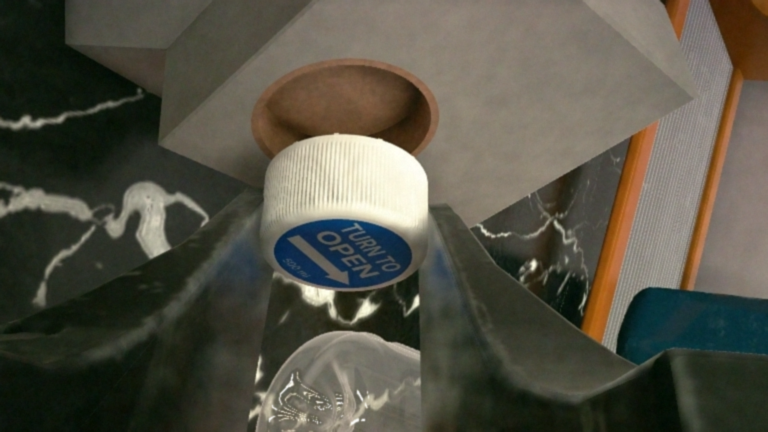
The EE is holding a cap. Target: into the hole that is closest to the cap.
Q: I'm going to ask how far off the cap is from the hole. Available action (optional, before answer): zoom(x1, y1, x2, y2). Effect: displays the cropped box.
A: zoom(210, 0, 500, 290)
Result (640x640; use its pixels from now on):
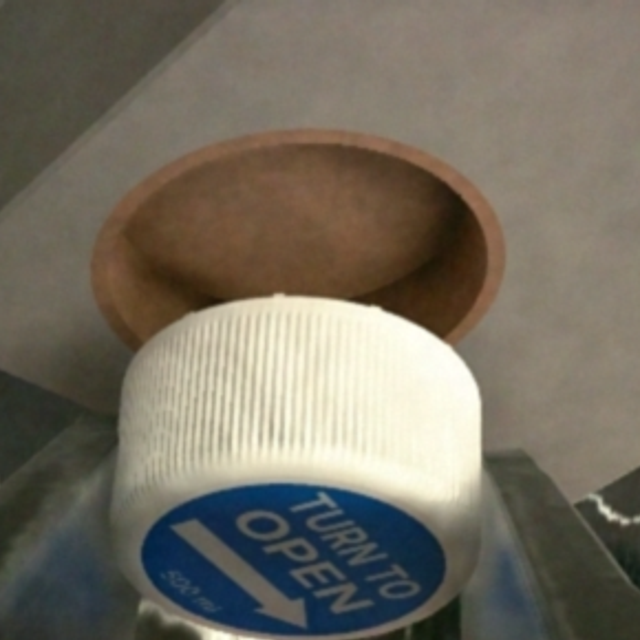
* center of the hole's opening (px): [300, 276]
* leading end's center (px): [302, 405]
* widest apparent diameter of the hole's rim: 379 px
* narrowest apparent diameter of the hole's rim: 245 px
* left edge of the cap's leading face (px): [124, 403]
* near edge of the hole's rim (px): [290, 143]
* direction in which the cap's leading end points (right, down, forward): [0.02, -0.84, 0.54]
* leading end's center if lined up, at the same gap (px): [304, 337]
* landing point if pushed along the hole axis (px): [297, 345]
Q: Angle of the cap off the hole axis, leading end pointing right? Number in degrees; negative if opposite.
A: 6
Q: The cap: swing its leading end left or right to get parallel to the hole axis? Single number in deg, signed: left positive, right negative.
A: 6
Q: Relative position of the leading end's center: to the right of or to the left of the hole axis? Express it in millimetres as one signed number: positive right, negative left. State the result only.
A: -1
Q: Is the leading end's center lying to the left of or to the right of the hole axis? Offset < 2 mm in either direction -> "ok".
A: ok
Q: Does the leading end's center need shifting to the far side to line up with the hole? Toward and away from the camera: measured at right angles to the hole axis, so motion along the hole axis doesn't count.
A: no
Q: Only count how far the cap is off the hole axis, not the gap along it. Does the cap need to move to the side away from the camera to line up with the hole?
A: No
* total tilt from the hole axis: 6 degrees
